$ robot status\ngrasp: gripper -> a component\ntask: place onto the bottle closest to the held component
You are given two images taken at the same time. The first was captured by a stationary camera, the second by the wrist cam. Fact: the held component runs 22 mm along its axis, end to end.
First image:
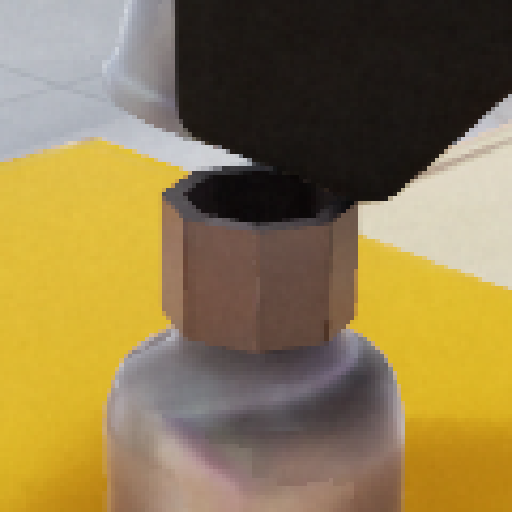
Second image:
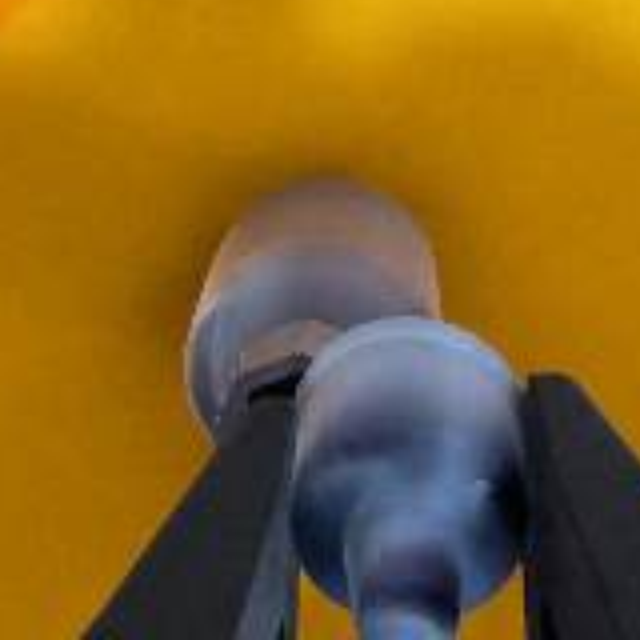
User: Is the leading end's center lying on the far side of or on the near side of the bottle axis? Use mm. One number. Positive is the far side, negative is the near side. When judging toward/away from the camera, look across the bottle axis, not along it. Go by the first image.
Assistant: 8
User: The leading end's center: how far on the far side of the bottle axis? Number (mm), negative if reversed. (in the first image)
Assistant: 8
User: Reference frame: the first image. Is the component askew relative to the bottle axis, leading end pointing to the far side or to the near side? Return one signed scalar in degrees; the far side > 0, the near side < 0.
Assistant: 0
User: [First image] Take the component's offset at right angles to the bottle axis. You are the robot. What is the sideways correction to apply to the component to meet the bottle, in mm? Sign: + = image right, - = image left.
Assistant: +2 mm
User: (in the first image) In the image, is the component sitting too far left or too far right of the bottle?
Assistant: Left
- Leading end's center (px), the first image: [225, 109]
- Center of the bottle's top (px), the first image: [259, 195]
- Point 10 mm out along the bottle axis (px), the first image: [261, 46]
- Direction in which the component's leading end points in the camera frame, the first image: [-0.22, 0.88, 0.42]
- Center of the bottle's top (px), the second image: [298, 436]
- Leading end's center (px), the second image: [412, 419]
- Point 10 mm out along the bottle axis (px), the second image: [287, 494]
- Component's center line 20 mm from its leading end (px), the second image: [408, 610]
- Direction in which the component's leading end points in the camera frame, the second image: [0.05, -0.35, 0.93]
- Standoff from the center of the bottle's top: 3 mm
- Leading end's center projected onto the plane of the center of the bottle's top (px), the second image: [412, 403]
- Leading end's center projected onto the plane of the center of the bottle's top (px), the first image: [224, 151]
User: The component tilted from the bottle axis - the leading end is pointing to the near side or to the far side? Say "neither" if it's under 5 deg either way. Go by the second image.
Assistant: Near side
